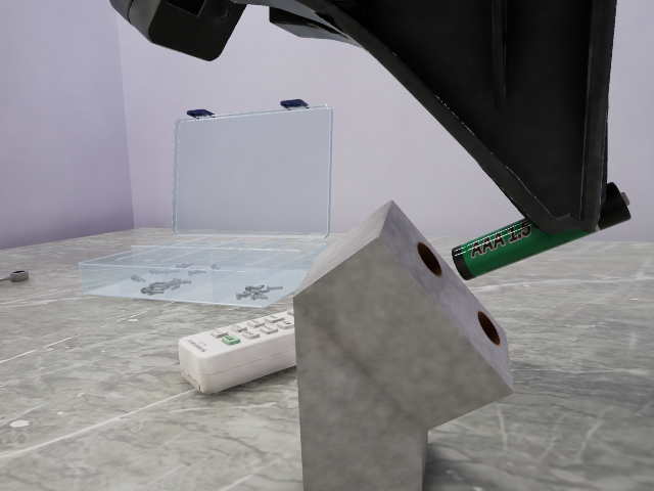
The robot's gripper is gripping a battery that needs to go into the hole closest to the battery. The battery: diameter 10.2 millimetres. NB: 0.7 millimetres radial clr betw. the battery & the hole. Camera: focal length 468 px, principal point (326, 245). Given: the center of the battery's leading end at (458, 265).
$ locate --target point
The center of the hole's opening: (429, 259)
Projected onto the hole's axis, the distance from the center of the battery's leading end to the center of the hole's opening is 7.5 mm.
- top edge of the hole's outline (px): (418, 243)
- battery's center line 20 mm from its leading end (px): (527, 237)
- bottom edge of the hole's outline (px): (440, 275)
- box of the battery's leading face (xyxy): [449, 248, 466, 281]
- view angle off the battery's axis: 76°
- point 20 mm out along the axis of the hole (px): (486, 222)
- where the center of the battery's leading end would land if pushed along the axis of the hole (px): (436, 278)
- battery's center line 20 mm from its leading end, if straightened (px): (520, 226)
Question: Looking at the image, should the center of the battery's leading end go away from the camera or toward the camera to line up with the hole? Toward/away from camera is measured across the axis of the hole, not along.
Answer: away
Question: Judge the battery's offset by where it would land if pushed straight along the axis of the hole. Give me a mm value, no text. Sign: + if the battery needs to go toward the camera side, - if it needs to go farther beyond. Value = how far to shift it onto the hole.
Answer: -4
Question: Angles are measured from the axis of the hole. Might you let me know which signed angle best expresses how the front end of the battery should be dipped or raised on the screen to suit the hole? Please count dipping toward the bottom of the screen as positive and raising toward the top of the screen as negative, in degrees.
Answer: +10°
